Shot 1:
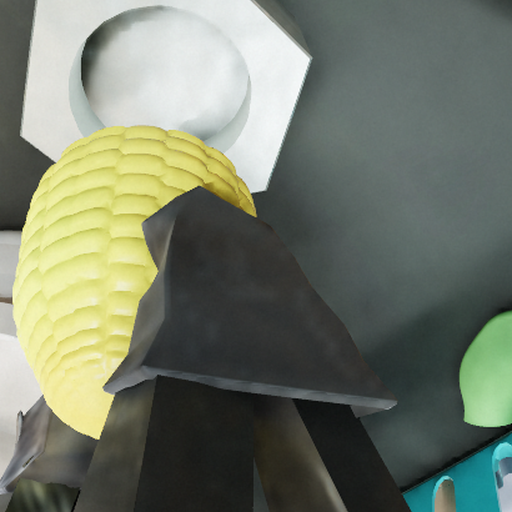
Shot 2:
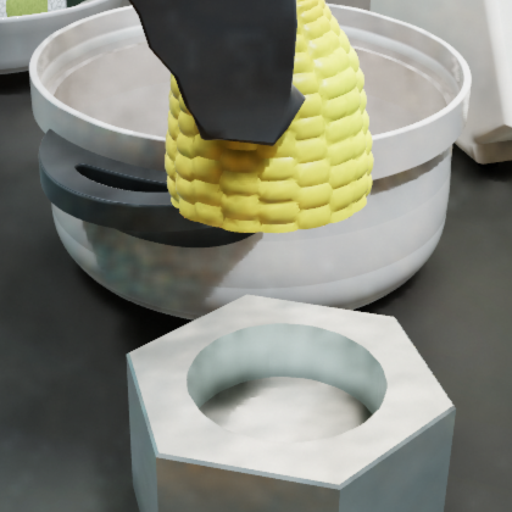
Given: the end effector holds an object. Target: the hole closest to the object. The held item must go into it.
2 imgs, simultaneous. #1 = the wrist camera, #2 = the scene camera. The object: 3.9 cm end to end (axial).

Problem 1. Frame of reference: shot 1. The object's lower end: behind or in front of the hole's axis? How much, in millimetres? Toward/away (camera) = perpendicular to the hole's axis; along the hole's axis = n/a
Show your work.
Shot 1: leading end at (143, 220), hole at (158, 96)
Shot 2: leading end at (271, 194), hole at (287, 378)
Let g be the gap along the axis, d the offset away from shot 1's camera, and s the offset to the right in shot 1
s ≈ 1.9 mm
In shot 1 it looks 20.2 mm out along the axis: 0.39 g + 0.92 d - 0.02 s = 20.2
In shot 2 it looks 32.8 mm out along the axis: 0.82 g + 0.55 d - 0.18 s = 32.8
Solving: g = 35.9 mm, d = 6.8 mm
Final answer: 6.8 mm behind

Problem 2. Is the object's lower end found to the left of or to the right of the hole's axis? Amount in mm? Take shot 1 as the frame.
1.9 mm right

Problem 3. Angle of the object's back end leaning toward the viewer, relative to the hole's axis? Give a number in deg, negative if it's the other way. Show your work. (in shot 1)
If it were straight, the object would be seen about 34° from end-on
It's seen about 39° from end-on
Its back end leans 39 - 34 = 5° away from the viewer, so its leading end points toward the viewer
Final answer: -5

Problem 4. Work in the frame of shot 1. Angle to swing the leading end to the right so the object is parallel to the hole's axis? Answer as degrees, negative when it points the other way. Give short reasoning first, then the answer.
Leading end at (143, 220)
20 mm back along its center line: (129, 309)
If it were straight, that would be at (128, 299)
The difference has a component of 2.9 px to the right
At about 7.18 px/mm, that's 2.9 / 7.18 = 0.4 mm
Its back end leans asin(0.4 / 20) = 1° that way, so its leading end points to the left
Final answer: +1
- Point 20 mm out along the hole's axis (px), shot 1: (149, 137)
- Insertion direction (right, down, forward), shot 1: [0.11, -0.64, 0.76]
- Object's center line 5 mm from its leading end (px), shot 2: (271, 167)
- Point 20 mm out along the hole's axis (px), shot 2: (290, 288)
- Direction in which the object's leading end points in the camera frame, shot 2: [0.00, 0.91, 0.42]
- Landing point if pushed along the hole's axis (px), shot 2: (268, 360)
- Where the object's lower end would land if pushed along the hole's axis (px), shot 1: (161, 127)
